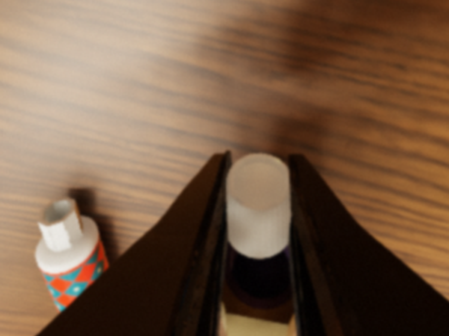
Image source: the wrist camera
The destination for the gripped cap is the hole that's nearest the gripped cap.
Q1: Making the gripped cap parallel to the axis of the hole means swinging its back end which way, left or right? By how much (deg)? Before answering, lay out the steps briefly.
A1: Leading end at [258, 222]
10 mm back along its center line: [259, 198]
If it were straight, that would be at [259, 202]
The difference has a component of 0.7 px left
At about 4.11 px/mm, that's 0.7 / 4.11 = 0.2 mm
Its back end leans asin(0.2 / 10) = 1° that way, so its leading end points right
Final answer: 1° right

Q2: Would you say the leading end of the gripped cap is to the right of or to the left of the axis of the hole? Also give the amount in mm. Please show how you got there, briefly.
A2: Leading end at [258, 222], hole at [263, 258]
Gap along the axis ≈ 16.3 mm
Pushed straight in, it lands at [257, 250]
Its miss has a component of 5.8 px left
Scale that way ≈ 3.51 px/mm
Offset = 5.8 / 3.51 = 1.7 mm
Final answer: 1.7 mm left

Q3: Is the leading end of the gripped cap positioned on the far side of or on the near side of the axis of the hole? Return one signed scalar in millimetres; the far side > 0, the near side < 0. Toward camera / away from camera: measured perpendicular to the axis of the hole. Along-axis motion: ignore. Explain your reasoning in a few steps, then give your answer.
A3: Leading end at [258, 222], hole at [263, 258]
Gap along the axis ≈ 16.3 mm
Pushed straight in, it lands at [257, 250]
Its miss has a component of 7.5 px to the far side
Scale that way ≈ 3.88 px/mm
Offset = 7.5 / 3.88 = 1.9 mm
Final answer: 1.9

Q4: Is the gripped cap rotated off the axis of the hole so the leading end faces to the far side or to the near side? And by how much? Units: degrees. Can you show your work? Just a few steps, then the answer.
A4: If it were straight, the gripped cap would be seen about 26° from end-on
It's seen about 31° from end-on
Its back end leans 31 - 26 = 5° to the far side, so its leading end points to the near side
Final answer: 5° to the near side
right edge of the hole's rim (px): [295, 261]
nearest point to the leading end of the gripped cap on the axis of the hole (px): [264, 231]
